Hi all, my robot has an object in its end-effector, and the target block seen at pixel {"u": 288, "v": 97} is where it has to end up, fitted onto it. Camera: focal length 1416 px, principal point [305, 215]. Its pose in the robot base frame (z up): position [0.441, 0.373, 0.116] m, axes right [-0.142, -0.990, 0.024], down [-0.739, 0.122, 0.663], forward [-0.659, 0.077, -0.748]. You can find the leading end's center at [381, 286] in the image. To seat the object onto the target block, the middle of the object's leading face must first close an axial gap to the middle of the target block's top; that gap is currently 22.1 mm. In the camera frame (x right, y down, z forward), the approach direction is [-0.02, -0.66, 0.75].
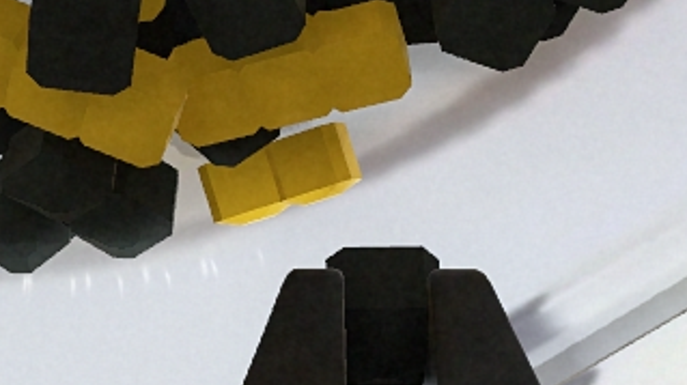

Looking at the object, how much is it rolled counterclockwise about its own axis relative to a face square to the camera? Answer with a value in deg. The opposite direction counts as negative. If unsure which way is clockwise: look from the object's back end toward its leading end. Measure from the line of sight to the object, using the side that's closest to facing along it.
-3.2

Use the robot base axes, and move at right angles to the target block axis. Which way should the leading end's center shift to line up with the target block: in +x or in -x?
+x

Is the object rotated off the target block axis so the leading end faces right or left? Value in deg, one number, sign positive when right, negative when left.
1.6

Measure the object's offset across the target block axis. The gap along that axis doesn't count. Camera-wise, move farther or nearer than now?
Nearer

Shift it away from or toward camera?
Toward

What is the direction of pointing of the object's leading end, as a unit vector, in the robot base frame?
[0.00, -0.03, -1.00]

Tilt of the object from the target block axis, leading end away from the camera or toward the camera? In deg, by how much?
Toward, 0.3 degrees

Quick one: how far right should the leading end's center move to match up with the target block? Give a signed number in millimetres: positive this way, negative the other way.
-7

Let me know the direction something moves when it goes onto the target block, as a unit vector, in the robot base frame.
[0.00, 0.00, -1.00]
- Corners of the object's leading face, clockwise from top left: [325, 246], [439, 245], [434, 324], [326, 325]
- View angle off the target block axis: 36.8 degrees
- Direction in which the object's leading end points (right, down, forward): [0.00, -0.67, 0.74]
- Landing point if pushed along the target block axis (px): [365, 110]
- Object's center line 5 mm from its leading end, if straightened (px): [385, 334]
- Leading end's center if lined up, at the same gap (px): [292, 274]
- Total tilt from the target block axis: 1.6 degrees
